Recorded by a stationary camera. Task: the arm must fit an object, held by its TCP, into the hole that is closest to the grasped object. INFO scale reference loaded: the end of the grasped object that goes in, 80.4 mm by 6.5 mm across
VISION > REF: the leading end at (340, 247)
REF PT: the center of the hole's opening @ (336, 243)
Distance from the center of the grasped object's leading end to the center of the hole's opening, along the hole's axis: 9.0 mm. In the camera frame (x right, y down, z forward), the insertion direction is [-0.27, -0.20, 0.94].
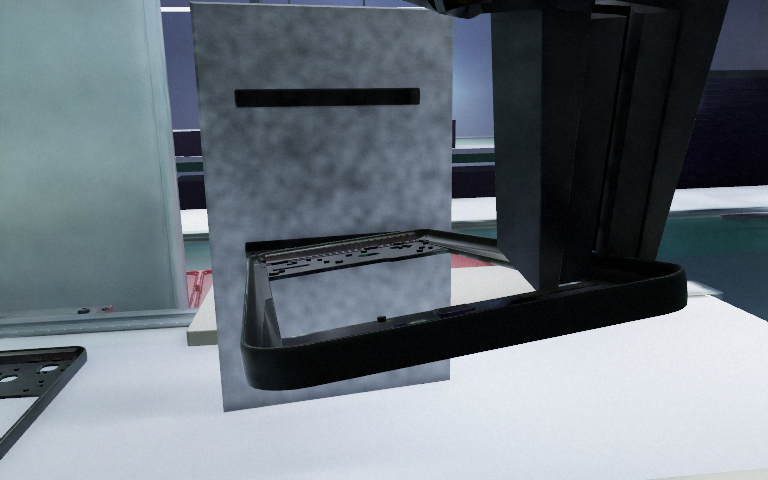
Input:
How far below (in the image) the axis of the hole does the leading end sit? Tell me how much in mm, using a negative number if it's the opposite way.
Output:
0.0
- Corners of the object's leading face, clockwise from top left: (258, 253), (415, 228), (417, 243), (261, 268)
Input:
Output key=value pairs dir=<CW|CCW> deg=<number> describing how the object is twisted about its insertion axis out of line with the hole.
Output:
dir=CCW deg=5
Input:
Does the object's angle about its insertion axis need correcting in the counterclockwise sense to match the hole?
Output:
No.
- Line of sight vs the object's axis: 9 deg
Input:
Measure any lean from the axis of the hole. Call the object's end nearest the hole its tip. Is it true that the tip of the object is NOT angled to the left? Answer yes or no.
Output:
yes
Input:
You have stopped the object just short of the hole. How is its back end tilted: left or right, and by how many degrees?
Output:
Left, 3°
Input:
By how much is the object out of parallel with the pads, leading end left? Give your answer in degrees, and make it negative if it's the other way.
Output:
0
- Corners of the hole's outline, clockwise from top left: (244, 242), (420, 229), (420, 244), (246, 258)
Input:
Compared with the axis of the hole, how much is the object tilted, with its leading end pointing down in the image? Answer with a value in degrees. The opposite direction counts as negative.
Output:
8
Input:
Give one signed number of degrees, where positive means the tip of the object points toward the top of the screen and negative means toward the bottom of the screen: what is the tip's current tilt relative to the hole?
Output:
-8
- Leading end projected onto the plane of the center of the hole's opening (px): (336, 243)
